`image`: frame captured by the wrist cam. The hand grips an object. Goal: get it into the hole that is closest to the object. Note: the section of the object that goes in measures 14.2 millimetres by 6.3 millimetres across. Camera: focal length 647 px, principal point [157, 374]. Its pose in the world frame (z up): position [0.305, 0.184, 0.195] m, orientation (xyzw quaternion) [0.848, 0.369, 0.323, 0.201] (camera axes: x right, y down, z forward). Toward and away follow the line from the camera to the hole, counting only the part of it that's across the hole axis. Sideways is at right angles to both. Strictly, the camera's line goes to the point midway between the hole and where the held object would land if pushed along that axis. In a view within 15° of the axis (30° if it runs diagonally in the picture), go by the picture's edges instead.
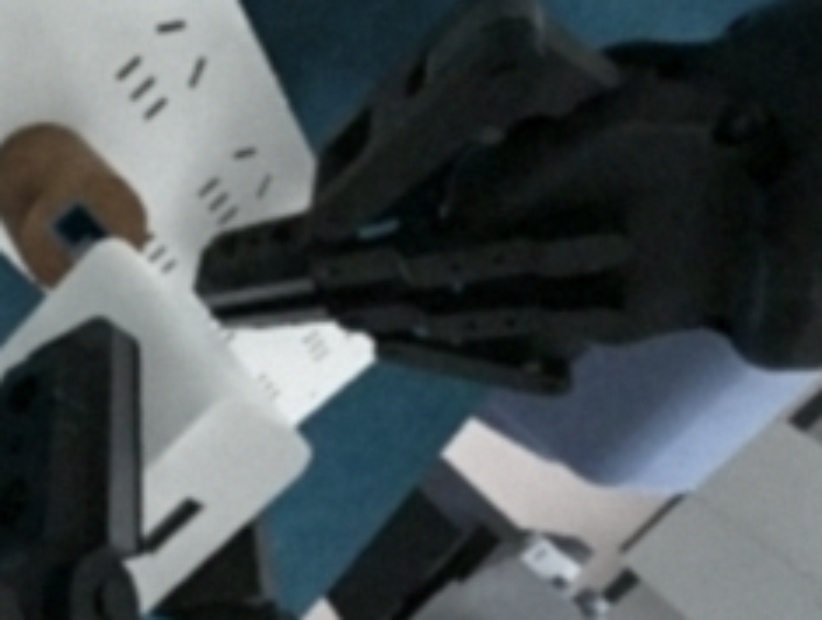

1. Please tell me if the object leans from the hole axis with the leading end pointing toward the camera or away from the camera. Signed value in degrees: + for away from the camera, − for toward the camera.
-0.4

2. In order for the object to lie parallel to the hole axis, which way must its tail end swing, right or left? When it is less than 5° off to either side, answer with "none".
none

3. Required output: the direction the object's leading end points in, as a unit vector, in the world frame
[-0.01, 0.03, -1.00]

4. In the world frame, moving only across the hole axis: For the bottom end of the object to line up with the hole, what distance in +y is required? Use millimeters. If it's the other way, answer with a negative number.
1.0

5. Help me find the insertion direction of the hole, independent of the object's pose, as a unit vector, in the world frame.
[0.00, 0.00, -1.00]

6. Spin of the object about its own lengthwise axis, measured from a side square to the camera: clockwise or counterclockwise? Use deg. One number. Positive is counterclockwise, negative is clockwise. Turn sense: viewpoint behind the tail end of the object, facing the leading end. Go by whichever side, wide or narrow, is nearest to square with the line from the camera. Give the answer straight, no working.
16.1

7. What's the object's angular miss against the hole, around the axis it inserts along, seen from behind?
8.0 degrees counterclockwise

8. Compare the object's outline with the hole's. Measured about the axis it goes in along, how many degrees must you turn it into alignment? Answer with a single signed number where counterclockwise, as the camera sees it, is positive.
-8.0 degrees

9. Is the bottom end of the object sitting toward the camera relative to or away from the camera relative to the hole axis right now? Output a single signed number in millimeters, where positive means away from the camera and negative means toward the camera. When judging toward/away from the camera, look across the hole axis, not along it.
2.4
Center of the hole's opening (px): [87, 239]
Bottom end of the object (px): [99, 261]
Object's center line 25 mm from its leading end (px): [139, 321]
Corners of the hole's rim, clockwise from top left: [51, 228], [79, 202], [120, 249], [94, 273]
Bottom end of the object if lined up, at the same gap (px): [96, 252]
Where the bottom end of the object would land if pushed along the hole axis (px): [89, 248]
